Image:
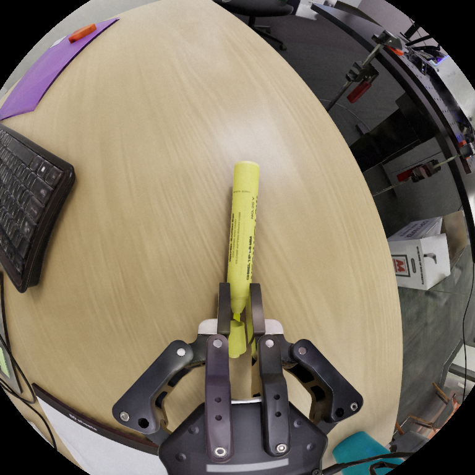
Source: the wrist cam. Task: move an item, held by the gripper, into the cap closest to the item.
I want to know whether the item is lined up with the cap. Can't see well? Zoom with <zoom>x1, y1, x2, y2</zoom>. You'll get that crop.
<zoom>190, 280, 290, 380</zoom>
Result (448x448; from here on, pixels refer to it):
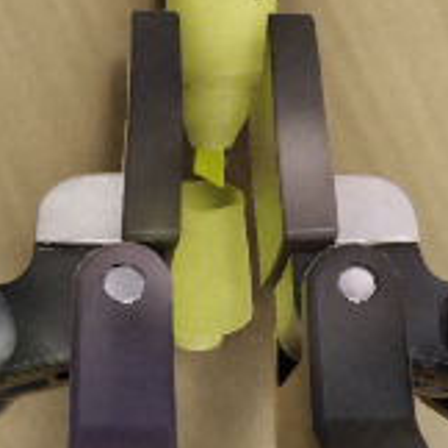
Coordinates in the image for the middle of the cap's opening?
[199, 195]
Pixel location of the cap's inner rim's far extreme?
[199, 182]
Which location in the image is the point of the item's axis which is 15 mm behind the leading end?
[219, 100]
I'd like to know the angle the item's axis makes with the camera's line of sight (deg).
64
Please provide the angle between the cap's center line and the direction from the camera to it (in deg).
69
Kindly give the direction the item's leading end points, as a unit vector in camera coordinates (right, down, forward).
[-0.07, 1.00, 0.02]
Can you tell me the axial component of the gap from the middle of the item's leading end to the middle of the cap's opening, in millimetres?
2.2
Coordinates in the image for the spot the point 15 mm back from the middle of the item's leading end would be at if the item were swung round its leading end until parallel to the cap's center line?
[214, 97]
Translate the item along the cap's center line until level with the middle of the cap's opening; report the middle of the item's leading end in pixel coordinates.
[213, 196]
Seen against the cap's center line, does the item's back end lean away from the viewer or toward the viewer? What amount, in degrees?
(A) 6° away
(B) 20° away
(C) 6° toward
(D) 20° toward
C
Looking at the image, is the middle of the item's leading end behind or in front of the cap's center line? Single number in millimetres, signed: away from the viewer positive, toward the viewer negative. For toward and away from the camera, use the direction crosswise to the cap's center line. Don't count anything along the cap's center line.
-0.3
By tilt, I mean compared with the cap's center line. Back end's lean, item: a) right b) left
a
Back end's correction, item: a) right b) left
b
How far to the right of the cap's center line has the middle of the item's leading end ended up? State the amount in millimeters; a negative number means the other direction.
2.4
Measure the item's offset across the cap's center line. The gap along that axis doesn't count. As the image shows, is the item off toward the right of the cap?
Yes
